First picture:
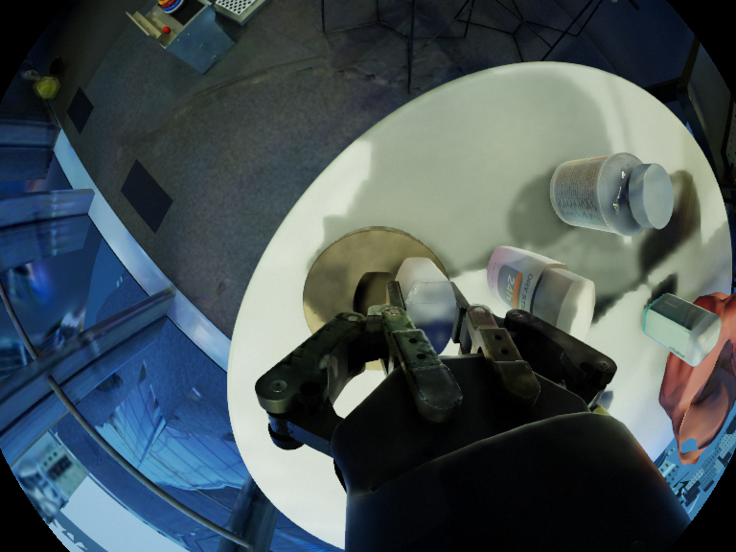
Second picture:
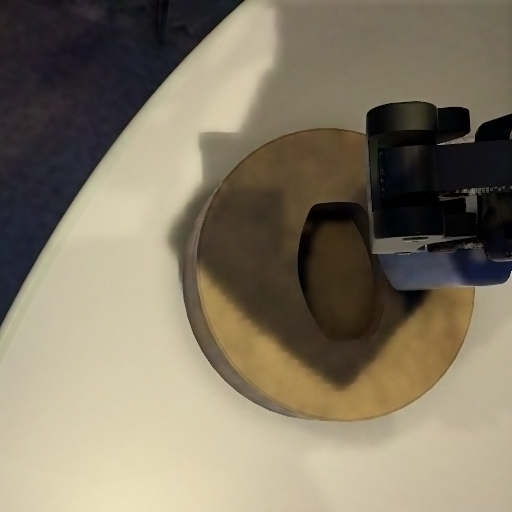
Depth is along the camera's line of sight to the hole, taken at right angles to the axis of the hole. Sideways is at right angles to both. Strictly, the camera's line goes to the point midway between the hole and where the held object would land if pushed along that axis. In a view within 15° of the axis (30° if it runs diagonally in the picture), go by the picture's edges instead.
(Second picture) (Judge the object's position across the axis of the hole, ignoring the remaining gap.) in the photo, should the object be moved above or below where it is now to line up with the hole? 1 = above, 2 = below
2
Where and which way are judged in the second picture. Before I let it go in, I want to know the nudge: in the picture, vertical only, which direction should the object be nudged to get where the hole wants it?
Down
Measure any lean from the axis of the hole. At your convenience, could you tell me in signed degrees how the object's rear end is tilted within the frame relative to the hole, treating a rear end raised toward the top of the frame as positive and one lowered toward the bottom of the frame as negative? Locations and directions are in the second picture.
-7°
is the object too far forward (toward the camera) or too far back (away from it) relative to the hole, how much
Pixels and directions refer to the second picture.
too far back, 27.6 mm
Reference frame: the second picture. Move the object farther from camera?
No
